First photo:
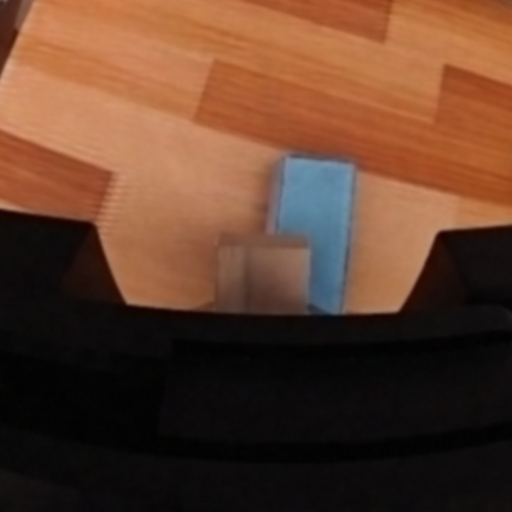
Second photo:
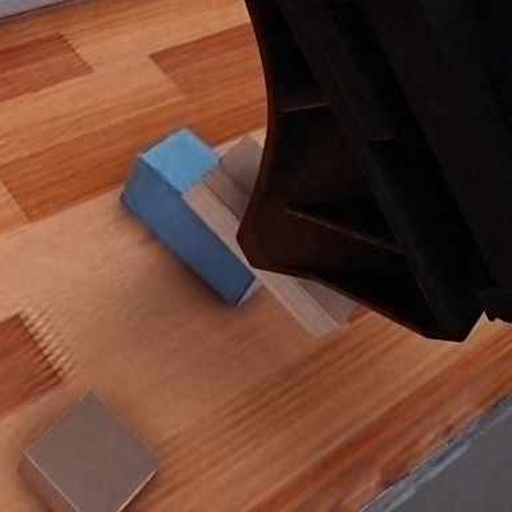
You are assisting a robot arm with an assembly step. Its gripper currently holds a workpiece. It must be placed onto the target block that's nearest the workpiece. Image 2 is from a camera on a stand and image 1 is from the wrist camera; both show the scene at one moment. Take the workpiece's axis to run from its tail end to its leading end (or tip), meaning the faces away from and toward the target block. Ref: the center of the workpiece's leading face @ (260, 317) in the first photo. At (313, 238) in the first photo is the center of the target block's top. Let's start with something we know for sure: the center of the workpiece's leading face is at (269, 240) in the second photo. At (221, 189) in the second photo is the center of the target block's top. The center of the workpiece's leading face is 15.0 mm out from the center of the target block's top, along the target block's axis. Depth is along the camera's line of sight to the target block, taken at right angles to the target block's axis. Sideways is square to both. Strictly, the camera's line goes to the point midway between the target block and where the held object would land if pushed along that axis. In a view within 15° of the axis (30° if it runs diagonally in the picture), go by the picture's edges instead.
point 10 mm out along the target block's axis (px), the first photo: (320, 239)
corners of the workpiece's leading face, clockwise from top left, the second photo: (179, 196), (228, 150), (357, 283), (313, 338)
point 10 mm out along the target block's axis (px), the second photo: (230, 172)
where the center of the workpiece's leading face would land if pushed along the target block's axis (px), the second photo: (252, 266)
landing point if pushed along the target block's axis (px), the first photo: (255, 309)
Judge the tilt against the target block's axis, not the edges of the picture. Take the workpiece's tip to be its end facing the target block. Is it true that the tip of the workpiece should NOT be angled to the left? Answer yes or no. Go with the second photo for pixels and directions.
yes
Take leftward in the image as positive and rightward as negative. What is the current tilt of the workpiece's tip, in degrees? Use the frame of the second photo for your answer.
13.6°
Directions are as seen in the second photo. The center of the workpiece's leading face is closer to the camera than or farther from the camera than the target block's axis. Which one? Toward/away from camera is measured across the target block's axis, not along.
closer
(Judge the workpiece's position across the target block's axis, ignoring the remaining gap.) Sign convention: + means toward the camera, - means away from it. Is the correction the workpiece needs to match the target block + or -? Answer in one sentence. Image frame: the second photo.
The correction is -.
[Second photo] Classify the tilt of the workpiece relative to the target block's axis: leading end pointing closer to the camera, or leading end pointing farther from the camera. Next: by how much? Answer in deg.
10.5 degrees farther
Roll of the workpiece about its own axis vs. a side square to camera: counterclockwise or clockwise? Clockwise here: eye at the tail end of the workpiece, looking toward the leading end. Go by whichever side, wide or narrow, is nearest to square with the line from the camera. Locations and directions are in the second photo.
counterclockwise
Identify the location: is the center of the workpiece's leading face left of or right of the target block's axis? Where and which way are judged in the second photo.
right
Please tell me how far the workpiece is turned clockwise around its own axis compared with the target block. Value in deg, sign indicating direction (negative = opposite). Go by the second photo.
-5.5
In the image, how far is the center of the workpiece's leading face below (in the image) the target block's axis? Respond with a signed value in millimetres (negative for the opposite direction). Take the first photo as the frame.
+26
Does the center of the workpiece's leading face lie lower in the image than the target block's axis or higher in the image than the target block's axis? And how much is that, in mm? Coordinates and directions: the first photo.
26 mm lower
